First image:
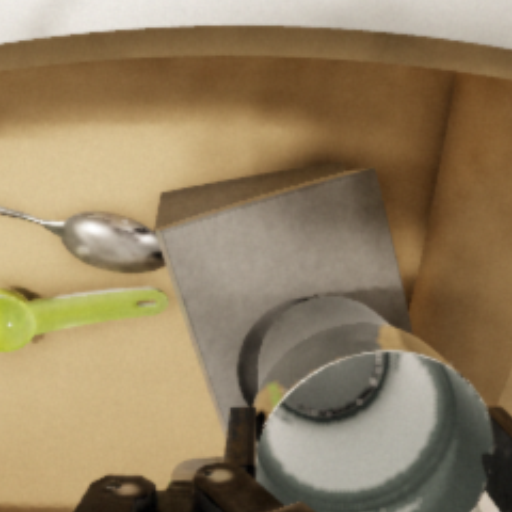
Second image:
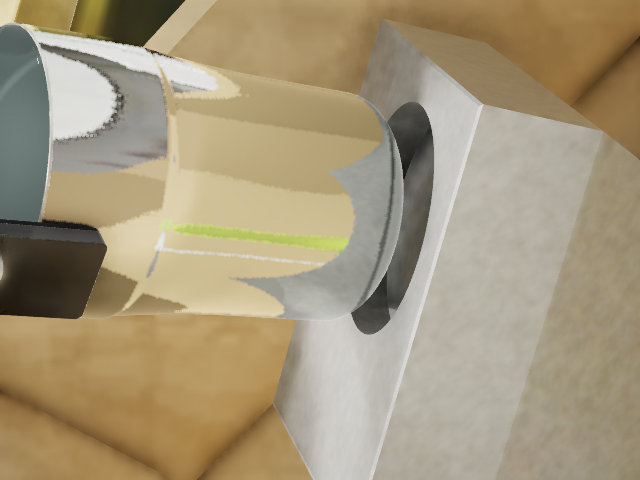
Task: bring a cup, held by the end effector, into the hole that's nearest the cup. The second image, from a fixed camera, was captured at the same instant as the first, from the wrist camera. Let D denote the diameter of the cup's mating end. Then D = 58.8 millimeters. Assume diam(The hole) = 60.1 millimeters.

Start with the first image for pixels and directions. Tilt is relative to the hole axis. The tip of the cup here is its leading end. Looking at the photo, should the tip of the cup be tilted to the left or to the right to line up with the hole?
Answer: To the left.

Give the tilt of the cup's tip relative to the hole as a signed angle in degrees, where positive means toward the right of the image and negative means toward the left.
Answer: +13°

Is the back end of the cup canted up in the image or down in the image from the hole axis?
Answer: Down

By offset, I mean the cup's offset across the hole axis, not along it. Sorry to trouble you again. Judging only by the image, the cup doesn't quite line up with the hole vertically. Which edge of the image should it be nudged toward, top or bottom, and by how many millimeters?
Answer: Bottom, 3.6 mm

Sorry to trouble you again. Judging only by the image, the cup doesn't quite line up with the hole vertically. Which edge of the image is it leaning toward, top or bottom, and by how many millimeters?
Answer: Top, 3.6 mm
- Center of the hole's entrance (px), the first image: [305, 366]
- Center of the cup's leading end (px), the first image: [326, 360]
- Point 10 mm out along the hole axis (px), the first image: [312, 372]
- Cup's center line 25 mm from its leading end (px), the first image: [335, 380]
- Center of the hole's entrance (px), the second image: [388, 217]
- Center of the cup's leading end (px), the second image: [355, 209]
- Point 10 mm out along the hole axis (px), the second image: [351, 210]
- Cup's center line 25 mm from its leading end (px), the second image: [269, 199]
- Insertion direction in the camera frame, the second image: [0.94, 0.19, 0.28]
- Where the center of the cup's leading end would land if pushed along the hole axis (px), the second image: [379, 214]
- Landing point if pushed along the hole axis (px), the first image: [320, 356]

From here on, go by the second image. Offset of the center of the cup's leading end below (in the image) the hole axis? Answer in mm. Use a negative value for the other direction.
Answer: -0.4

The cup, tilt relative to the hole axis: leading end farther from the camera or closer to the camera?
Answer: Farther

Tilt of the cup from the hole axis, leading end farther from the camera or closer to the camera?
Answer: Farther
